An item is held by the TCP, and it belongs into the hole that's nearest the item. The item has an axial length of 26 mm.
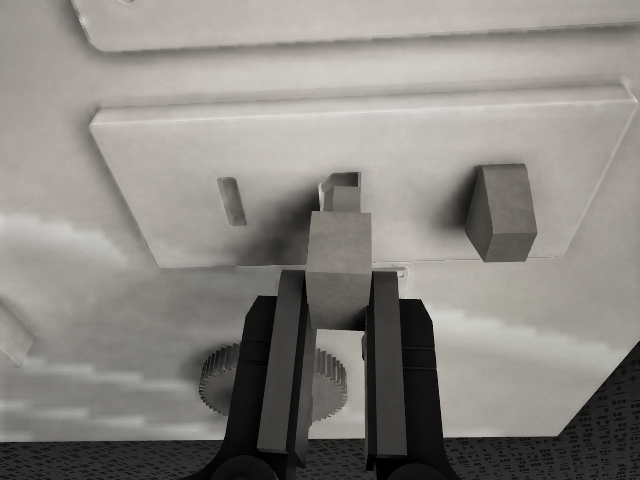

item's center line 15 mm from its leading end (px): (339, 261)
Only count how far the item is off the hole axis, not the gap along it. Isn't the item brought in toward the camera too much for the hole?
Yes
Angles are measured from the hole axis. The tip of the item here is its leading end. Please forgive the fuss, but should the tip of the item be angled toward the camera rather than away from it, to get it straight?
No
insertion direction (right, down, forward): [0.01, -0.74, 0.68]
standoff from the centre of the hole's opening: 5.8 mm
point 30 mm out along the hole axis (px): (342, 301)
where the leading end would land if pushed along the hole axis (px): (341, 195)
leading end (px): (342, 211)
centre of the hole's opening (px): (340, 202)
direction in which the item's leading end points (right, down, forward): [0.06, -0.76, 0.65]
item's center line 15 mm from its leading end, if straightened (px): (343, 260)
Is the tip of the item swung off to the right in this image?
Yes.
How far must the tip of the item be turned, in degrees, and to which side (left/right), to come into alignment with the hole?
3 degrees, left
